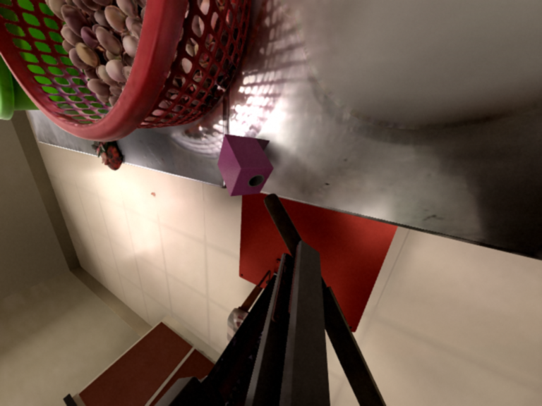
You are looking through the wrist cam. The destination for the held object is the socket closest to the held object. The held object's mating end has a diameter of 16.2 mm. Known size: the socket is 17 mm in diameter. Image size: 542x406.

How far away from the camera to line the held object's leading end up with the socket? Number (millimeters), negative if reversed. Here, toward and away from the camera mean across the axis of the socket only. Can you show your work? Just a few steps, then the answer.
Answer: Leading end at (269, 197), socket at (256, 180)
Gap along the axis ≈ 25.0 mm
Pushed straight in, it lands at (260, 179)
Its miss has a component of 0.9 px further from the camera
Scale that way ≈ 0.5 px/mm
Offset = 0.9 / 0.5 = 1.8 mm
Answer: -1.8
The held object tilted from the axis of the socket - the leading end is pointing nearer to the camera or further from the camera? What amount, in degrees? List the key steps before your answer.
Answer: If it were straight, the held object would be seen about 63° from end-on
It's seen about 62° from end-on
Its tail end leans 63 - 62 = 1° nearer to the camera, so its leading end points further from the camera
Answer: 1 degree further
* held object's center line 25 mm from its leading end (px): (280, 216)
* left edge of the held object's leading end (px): (263, 200)
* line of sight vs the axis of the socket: 56 degrees
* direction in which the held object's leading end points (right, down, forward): [-0.42, -0.79, 0.44]
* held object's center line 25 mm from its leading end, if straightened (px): (279, 216)
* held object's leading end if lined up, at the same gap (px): (265, 198)
